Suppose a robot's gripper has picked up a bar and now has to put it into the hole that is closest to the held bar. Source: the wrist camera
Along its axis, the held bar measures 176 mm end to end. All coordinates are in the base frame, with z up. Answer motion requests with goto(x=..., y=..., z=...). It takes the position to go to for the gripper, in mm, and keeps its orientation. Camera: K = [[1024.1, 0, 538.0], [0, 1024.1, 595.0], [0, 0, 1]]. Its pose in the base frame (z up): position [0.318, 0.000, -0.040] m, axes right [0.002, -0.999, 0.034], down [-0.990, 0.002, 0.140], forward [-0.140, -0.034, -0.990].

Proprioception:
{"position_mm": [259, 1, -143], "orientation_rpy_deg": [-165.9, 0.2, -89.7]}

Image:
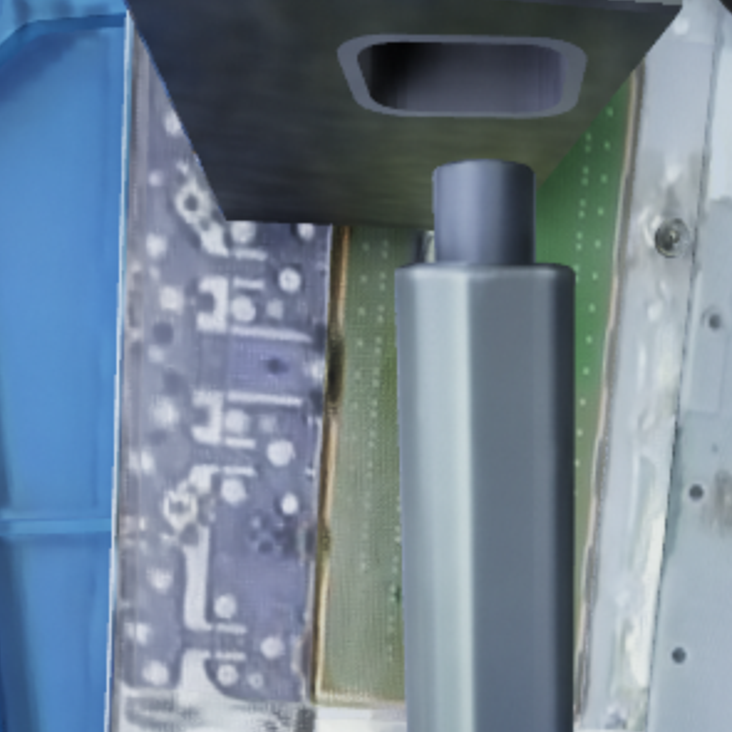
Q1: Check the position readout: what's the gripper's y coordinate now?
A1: 1 mm
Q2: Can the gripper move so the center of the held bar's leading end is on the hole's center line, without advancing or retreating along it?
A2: goto(x=259, y=3, z=-143)
